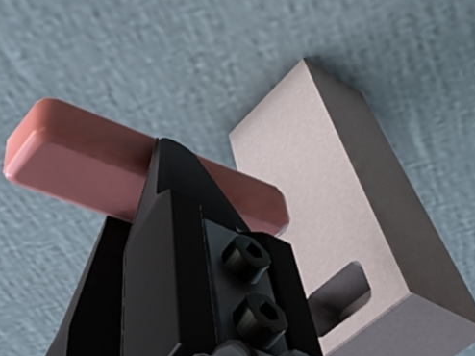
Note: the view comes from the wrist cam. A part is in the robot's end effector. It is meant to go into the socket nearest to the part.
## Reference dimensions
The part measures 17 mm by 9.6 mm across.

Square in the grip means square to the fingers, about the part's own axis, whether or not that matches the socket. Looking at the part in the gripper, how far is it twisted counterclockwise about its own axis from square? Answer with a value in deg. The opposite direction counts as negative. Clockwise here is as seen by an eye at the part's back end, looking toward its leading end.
-14
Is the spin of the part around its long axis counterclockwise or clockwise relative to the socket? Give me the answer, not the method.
Clockwise
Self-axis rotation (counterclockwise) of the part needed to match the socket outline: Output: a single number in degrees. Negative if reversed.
+7
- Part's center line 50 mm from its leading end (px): [55, 148]
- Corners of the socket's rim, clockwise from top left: [303, 299], [357, 256], [374, 297], [316, 341]
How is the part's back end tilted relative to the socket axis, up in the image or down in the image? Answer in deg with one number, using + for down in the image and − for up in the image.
+5
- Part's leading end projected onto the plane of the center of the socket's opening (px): [371, 278]
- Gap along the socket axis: 31.3 mm
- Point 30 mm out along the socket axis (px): [238, 253]
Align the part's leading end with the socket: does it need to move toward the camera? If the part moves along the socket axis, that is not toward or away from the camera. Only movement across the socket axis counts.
No
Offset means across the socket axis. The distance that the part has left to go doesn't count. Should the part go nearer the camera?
No
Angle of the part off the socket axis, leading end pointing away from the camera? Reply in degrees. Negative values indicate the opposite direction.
+1
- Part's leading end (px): [266, 227]
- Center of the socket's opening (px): [337, 298]
